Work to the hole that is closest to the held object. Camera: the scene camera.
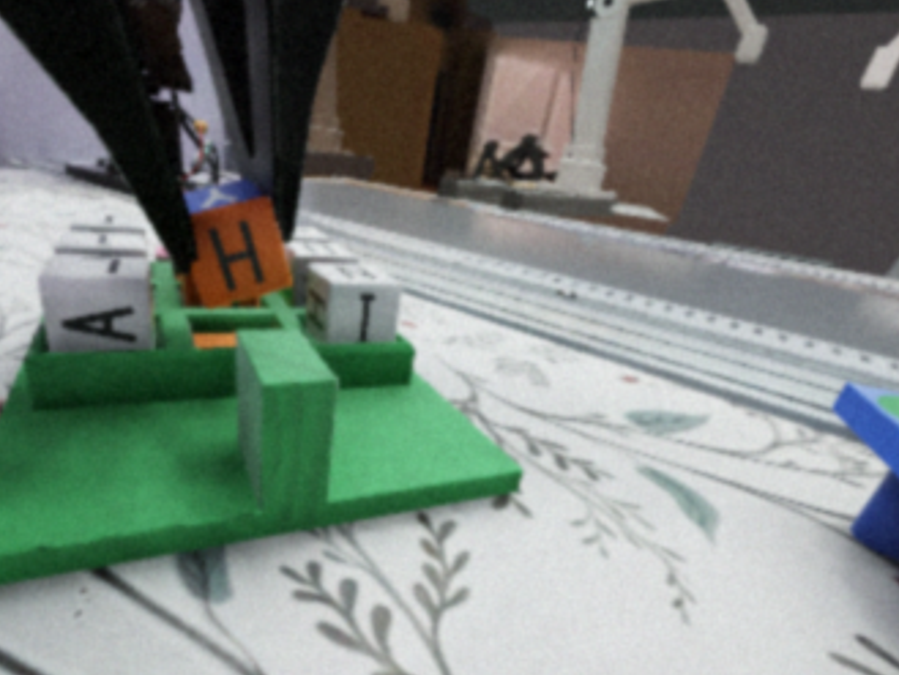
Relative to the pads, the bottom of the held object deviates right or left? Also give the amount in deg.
0°

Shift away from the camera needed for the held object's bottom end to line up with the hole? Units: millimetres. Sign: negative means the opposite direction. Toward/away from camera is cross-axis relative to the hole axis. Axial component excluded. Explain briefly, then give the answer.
Bottom at (244, 283), hole at (238, 328)
Gap along the axis ≈ 12.7 mm
Pushed straight in, it lands at (244, 334)
Its miss has a component of 5.7 px closer to the camera
Scale that way ≈ 1.35 px/mm
Offset = 5.7 / 1.35 = 4.2 mm
So: 4.2

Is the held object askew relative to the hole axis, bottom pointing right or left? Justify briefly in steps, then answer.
Bottom at (244, 283)
20 mm back along its center line: (216, 195)
If it were straight, that would be at (243, 192)
The difference has a component of 27.4 px left
At about 4.88 px/mm, that's 27.4 / 4.88 = 5.6 mm
Its top leans asin(5.6 / 20) = 16° that way, so its bottom points right
So: right

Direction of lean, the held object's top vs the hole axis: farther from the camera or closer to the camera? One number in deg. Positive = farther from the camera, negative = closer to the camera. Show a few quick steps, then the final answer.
If it were straight, the held object would be seen about 76° from end-on
It's seen about 68° from end-on
Its top leans 76 - 68 = 8° closer to the camera, so its bottom points farther from the camera
So: -8

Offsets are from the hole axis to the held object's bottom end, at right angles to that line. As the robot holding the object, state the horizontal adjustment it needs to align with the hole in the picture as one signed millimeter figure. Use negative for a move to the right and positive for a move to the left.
+1.5 mm

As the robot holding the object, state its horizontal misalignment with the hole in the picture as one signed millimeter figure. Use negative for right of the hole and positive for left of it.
-1.5 mm
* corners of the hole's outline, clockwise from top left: (185, 314), (274, 314), (295, 344), (193, 347)
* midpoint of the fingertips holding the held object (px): (230, 245)
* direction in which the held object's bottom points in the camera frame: [0.13, 0.76, 0.63]
